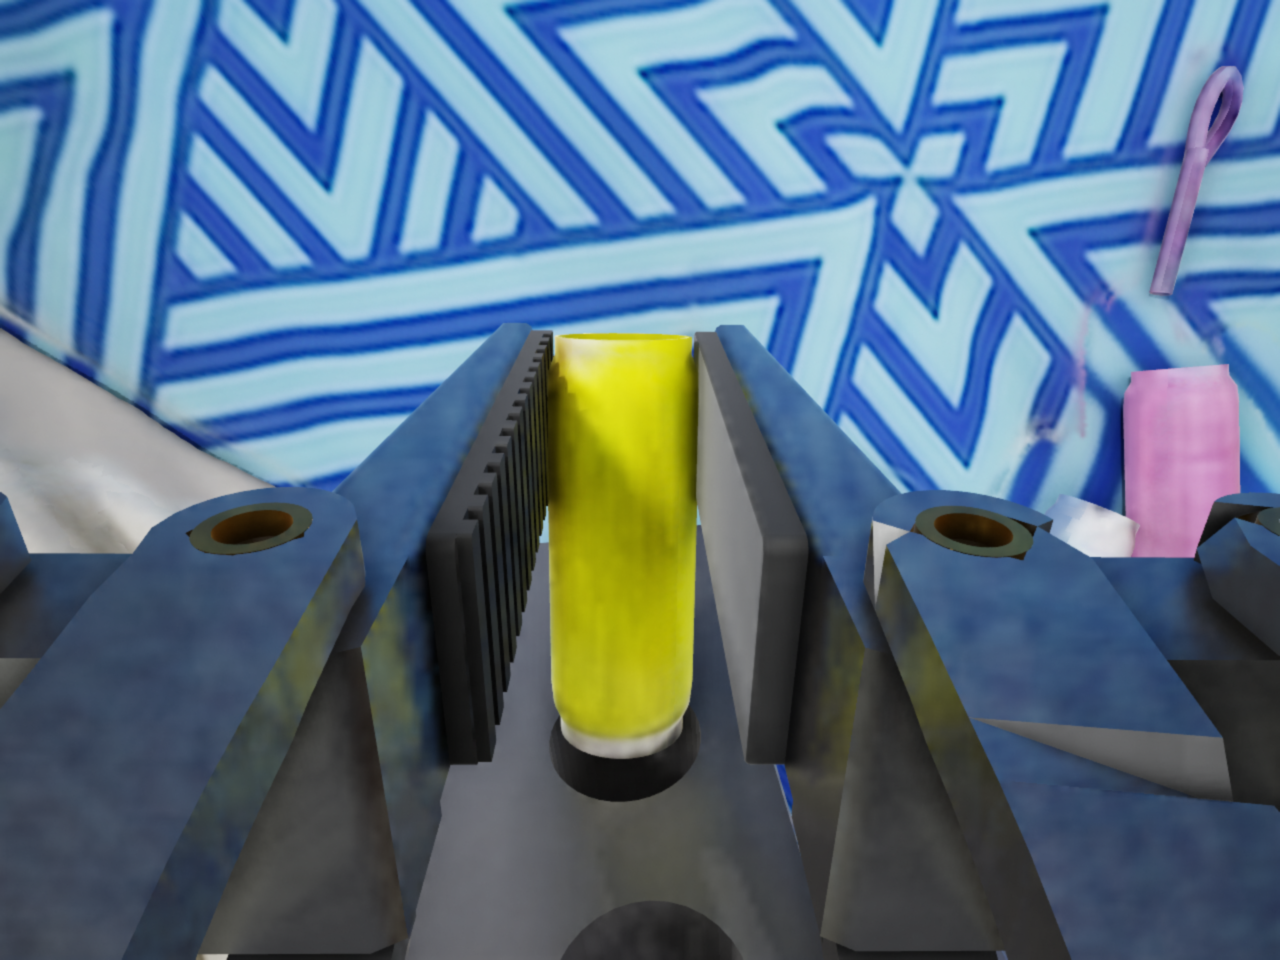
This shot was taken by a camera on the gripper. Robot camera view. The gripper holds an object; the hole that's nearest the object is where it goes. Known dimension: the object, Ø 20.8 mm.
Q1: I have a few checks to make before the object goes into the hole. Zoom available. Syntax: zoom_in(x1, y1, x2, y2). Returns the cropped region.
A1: zoom_in(360, 170, 1080, 890)
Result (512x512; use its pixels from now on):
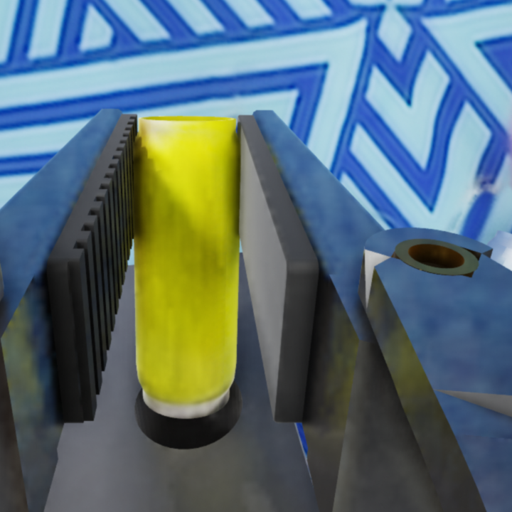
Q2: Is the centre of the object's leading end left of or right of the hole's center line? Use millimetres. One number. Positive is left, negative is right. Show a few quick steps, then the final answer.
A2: Leading end at x=186, y=393, hole at x=188, y=402
Gap along the axis ≈ 5.0 mm
Pushed straight in, it lands at x=188, y=409
Its miss has a component of 1.0 px left
Scale that way ≈ 4.61 px/mm
Offset = 1.0 / 4.61 = 0.2 mm
Final answer: 0.2
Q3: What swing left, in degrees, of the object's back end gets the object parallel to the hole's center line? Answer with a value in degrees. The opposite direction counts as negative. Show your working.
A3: Leading end at x=186, y=393
50 mm back along its center line: x=187, y=156
If it were straight, that would be at x=159, y=180
The difference has a component of 31.8 px right
At about 5.62 px/mm, that's 31.8 / 5.62 = 5.7 mm
Its back end leans asin(5.7 / 50) = 7° that way, so its leading end points left
Final answer: 7
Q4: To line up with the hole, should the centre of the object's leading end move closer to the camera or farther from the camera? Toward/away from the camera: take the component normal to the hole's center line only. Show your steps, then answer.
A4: Leading end at x=186, y=393, hole at x=188, y=402
Gap along the axis ≈ 5.0 mm
Pushed straight in, it lands at x=188, y=409
Its miss has a component of 7.1 px closer to the camera
Scale that way ≈ 3.62 px/mm
Offset = 7.1 / 3.62 = 2.0 mm
Final answer: Farther
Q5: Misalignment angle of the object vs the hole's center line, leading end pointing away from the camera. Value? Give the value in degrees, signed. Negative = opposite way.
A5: -16
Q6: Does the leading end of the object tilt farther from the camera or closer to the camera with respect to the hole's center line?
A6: Closer
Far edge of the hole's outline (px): x=183, y=364
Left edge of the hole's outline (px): x=134, y=410
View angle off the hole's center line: 42°
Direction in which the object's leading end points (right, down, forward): [-0.01, 0.97, 0.23]
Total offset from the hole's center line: 2.0 mm
